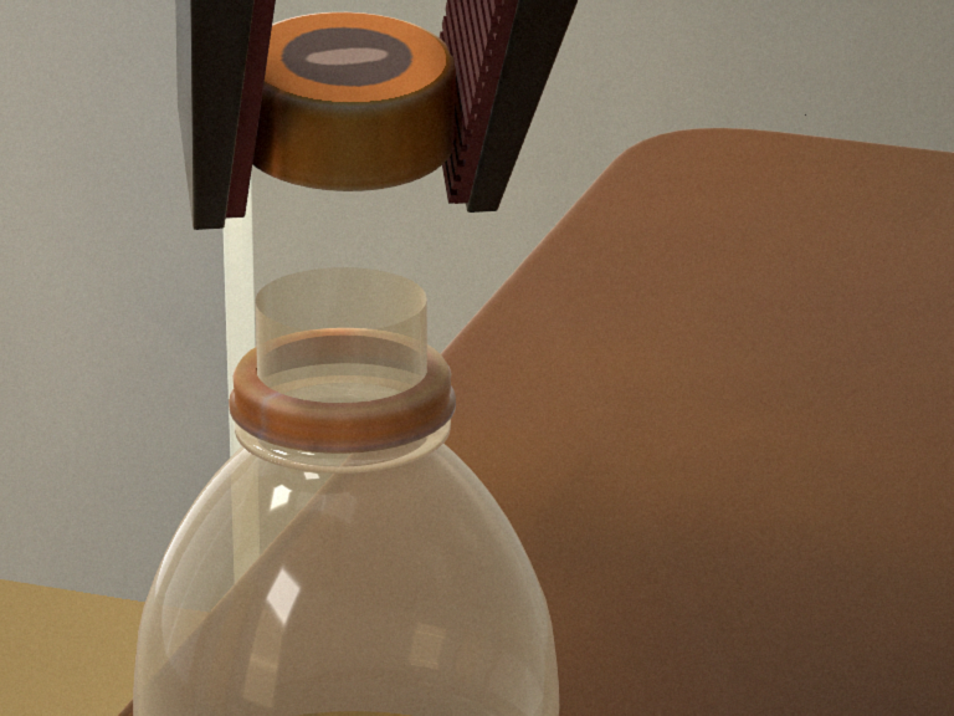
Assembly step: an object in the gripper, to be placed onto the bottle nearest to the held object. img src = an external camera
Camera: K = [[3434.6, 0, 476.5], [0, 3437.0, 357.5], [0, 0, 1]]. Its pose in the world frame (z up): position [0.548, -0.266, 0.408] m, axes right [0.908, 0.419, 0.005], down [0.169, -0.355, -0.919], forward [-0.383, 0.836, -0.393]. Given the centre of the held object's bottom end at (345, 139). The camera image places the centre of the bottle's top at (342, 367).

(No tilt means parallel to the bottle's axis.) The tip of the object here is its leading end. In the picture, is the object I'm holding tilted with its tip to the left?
Yes
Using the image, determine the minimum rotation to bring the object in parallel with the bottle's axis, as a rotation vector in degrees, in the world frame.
[-7, -5, 0]
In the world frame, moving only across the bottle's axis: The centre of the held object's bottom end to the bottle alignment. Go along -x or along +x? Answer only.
-x
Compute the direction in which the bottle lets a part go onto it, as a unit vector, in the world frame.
[0.00, 0.00, -1.00]
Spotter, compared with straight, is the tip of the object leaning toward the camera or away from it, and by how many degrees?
Away from the camera, 8°
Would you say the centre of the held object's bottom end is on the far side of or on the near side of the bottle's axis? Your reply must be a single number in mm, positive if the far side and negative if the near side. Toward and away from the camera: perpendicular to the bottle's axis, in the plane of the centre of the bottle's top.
-1.7
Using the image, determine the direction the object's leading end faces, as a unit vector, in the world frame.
[-0.09, 0.12, -0.99]
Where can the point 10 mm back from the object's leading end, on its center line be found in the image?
(346, 78)
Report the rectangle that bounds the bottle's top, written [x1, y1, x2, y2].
[233, 326, 450, 412]
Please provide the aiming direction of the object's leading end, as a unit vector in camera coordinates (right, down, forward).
[-0.04, 0.85, 0.52]
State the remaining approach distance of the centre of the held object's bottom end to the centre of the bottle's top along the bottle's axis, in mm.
37.7 mm
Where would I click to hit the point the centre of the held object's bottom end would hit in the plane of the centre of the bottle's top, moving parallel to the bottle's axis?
(347, 372)
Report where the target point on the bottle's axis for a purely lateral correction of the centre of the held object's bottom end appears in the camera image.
(339, 135)
